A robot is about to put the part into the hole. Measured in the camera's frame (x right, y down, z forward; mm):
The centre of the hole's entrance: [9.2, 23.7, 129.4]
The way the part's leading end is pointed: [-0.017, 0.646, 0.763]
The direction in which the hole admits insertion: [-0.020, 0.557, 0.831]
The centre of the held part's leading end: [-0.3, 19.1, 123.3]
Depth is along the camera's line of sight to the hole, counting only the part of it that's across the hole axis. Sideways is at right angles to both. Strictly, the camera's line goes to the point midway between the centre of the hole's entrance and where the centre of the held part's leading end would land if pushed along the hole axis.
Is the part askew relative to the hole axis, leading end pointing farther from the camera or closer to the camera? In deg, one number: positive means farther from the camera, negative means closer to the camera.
-6
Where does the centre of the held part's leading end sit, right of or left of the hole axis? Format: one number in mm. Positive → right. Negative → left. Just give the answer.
-9.6
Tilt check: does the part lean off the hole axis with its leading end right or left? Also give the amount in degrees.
1 degree right
